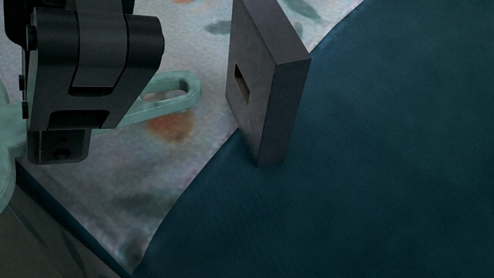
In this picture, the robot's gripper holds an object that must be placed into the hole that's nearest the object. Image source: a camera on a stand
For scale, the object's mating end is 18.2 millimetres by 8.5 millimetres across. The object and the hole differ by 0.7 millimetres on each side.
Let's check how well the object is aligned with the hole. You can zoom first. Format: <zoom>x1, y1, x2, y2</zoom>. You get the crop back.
<zoom>100, 10, 280, 190</zoom>
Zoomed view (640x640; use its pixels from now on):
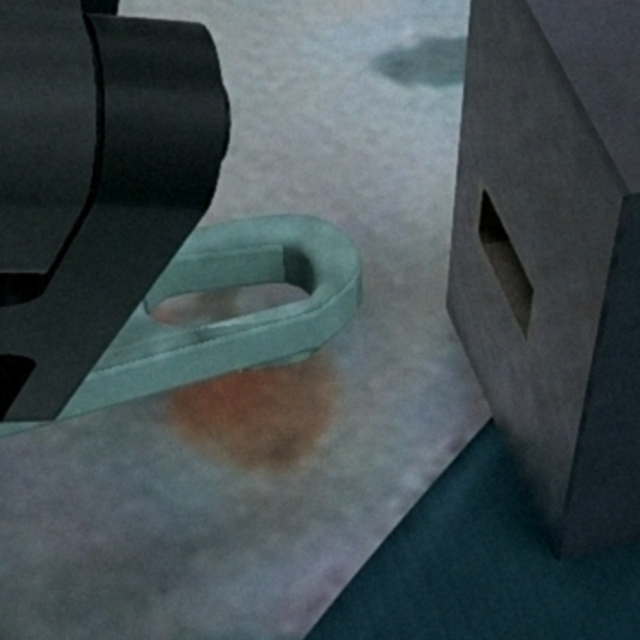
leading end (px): (359, 265)
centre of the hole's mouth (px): (504, 261)
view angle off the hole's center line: 73 degrees
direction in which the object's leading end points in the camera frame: [0.94, -0.24, 0.26]
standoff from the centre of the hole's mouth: 19.7 mm
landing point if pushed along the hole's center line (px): (509, 236)
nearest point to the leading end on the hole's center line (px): (358, 290)
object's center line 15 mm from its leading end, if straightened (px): (240, 288)
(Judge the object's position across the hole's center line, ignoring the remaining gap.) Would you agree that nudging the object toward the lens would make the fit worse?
Yes
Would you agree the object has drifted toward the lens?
Yes
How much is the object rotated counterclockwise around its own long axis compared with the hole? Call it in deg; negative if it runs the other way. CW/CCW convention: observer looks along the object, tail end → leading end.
1
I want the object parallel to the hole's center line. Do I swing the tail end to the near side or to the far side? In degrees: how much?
1 degree to the near side
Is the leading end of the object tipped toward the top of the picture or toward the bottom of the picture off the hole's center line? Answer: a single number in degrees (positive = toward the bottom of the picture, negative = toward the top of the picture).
-1
